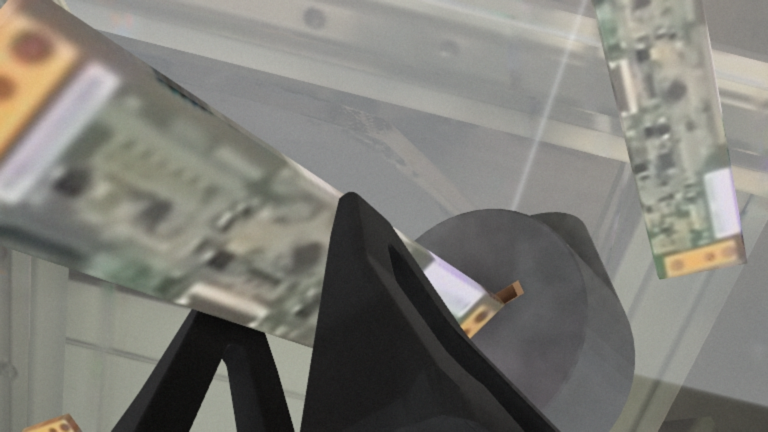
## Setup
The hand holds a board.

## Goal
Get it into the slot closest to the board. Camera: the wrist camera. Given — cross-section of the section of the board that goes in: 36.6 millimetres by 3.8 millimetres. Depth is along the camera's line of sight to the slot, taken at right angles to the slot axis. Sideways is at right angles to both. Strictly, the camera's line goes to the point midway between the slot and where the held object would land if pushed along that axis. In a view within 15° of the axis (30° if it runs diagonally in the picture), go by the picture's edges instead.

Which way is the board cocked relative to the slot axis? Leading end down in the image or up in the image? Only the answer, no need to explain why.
up

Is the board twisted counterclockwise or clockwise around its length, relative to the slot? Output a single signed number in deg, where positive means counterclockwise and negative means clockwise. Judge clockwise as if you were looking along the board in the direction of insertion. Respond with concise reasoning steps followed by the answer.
Across its leading end, its midline runs from (420, 380) to (501, 300)
Matched to the slot, that would run from (413, 368) to (509, 312)
So it's rolled about 15° counterclockwise
Answer: 15

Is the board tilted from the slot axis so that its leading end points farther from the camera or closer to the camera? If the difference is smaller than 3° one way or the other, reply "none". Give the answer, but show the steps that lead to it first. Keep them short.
If it were straight, the board would be seen about 34° from end-on
It's seen about 30° from end-on
Its tail end leans 34 - 30 = 4° closer to the camera, so its leading end points farther from the camera
Answer: farther

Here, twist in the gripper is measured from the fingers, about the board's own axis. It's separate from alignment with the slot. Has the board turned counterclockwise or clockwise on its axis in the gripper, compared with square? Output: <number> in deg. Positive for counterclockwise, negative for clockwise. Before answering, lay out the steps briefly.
Across its leading end, its midline runs from (420, 380) to (501, 300)
Square in the fingers, that would run from (413, 367) to (509, 313)
So it's rolled about 16° counterclockwise
Answer: 16

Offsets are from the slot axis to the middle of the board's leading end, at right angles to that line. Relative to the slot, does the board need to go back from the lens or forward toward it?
Back from the lens, 3.6 mm.

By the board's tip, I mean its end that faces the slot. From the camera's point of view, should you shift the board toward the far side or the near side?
The far side

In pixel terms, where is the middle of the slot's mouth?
(465, 319)

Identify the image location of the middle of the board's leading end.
(460, 340)

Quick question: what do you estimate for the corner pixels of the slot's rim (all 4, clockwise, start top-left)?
(416, 342), (512, 284), (517, 295), (420, 353)

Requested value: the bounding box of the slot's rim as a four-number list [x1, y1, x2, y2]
[416, 284, 517, 353]

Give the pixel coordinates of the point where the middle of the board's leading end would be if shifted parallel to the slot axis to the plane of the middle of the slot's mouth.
(462, 342)
